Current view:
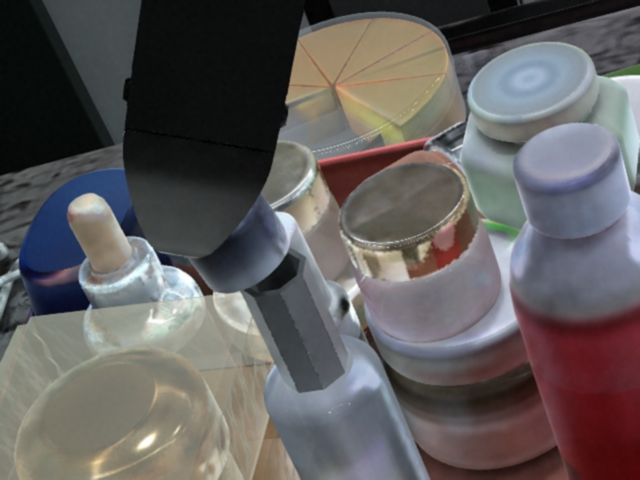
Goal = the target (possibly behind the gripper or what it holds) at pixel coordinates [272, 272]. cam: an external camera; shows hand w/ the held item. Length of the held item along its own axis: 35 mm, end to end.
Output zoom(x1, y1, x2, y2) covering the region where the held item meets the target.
zoom(160, 190, 350, 380)
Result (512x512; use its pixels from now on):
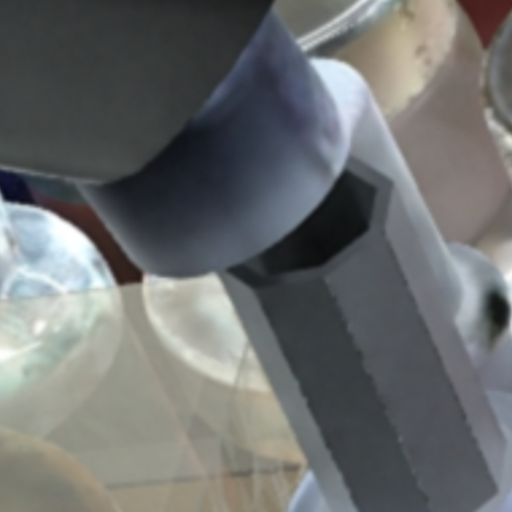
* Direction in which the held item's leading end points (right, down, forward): [0.46, 0.70, 0.54]
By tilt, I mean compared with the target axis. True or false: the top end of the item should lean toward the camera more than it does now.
True
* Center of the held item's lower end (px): (236, 183)
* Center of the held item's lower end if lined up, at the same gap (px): (268, 147)
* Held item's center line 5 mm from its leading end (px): (206, 140)
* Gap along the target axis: 8.2 mm
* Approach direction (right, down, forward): [0.31, 0.74, 0.59]
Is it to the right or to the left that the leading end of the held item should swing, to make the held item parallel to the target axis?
Left
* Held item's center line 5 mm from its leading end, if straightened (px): (215, 137)
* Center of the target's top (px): (302, 221)
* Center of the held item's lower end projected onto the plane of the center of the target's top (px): (271, 257)
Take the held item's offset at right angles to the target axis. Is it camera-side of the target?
Yes.
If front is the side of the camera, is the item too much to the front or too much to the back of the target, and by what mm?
Too much to the front, 2.8 mm.
